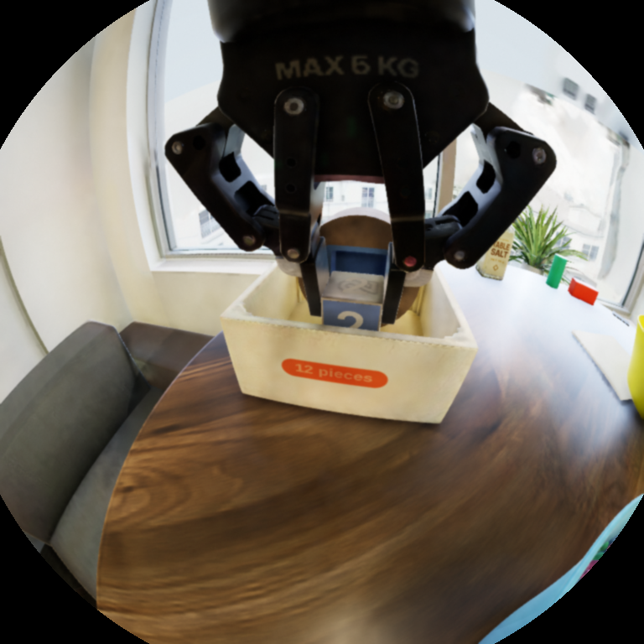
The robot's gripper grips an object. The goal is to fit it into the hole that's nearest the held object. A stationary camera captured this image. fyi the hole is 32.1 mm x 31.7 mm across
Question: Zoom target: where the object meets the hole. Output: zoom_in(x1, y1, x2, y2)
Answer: zoom_in(290, 230, 430, 370)
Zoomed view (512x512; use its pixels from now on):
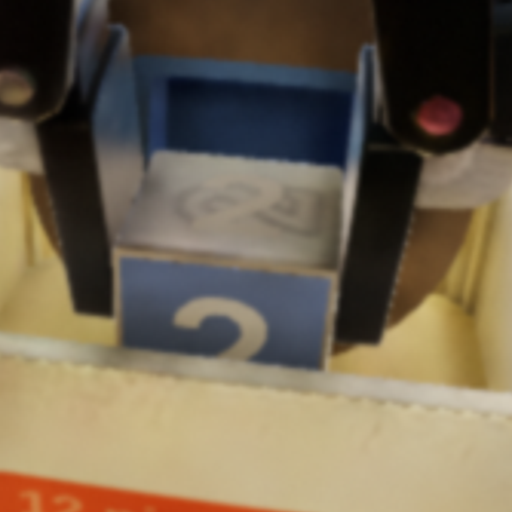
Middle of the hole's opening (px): (248, 177)
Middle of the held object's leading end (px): (243, 236)
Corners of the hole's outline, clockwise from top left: (149, 74), (360, 92), (338, 275), (147, 255)
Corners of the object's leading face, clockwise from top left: (153, 146), (344, 164), (325, 319), (153, 300)
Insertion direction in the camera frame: [0.21, -0.54, 0.81]
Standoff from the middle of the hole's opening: 2 mm
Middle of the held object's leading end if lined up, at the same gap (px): (247, 181)
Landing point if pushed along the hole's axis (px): (244, 232)
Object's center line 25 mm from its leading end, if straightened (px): (227, 317)

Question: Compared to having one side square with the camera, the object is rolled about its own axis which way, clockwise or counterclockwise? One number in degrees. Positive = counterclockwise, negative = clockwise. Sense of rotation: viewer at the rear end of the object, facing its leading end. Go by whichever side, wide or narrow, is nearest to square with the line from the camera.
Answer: 7

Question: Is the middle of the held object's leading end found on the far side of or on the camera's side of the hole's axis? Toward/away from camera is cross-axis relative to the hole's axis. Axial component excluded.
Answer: Far side

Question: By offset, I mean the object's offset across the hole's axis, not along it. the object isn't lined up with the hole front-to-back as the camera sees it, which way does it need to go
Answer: forward, toward the camera

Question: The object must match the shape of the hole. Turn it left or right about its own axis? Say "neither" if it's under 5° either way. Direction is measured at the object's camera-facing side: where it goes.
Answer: neither

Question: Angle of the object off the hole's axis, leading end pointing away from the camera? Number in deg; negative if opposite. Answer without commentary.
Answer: -5

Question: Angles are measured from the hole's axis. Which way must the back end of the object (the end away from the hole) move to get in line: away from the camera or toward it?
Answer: Toward it
